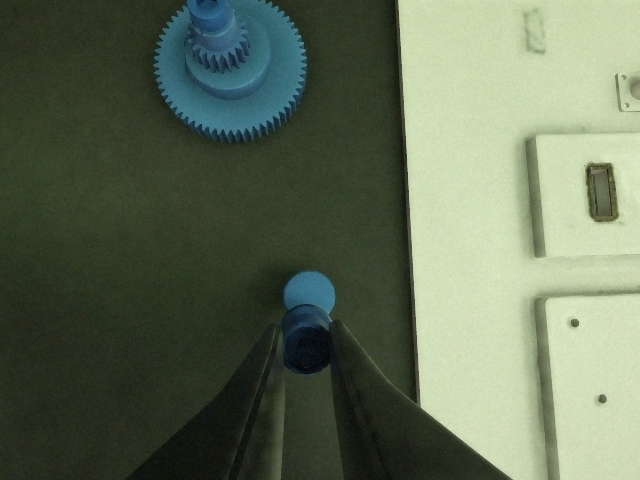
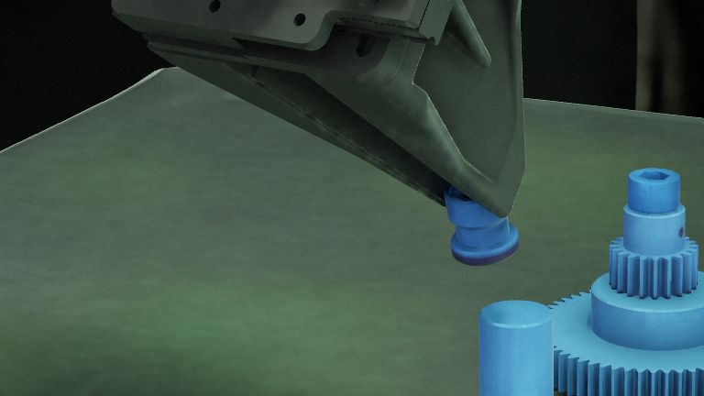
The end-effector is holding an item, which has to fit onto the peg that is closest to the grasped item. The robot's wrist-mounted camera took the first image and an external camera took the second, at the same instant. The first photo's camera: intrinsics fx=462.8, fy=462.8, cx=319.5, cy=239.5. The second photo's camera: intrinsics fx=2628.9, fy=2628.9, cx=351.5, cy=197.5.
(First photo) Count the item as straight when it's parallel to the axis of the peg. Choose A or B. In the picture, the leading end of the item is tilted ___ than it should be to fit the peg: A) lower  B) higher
B

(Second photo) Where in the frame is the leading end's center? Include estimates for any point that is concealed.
(486, 249)

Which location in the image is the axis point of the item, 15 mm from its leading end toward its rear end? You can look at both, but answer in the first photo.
(306, 349)

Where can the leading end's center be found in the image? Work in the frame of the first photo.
(306, 329)

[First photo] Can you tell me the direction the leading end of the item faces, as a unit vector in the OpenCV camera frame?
[-0.03, -0.12, 0.99]

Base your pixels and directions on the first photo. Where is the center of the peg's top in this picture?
(309, 296)

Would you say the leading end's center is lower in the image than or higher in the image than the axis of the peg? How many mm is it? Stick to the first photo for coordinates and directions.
9 mm lower

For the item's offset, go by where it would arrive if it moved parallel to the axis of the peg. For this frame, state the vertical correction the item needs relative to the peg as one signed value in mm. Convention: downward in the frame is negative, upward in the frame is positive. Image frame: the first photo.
+9 mm

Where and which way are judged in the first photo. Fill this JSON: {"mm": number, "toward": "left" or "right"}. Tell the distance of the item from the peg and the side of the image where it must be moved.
{"mm": 1, "toward": "right"}

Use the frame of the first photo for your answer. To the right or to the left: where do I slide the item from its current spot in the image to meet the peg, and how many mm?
To the right, 1 mm

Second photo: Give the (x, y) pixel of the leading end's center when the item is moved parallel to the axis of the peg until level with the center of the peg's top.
(486, 322)

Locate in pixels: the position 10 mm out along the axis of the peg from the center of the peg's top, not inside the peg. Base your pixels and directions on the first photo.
(309, 296)

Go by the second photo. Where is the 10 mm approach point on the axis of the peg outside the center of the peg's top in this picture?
(516, 268)

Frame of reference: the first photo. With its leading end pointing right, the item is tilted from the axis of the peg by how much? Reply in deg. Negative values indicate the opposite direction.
0

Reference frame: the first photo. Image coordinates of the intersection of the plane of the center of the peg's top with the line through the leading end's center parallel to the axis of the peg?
(305, 325)

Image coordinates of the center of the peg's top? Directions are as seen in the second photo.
(516, 312)

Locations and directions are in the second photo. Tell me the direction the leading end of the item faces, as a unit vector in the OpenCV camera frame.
[0.18, 0.87, 0.46]

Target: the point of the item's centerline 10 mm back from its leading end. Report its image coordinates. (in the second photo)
(478, 207)
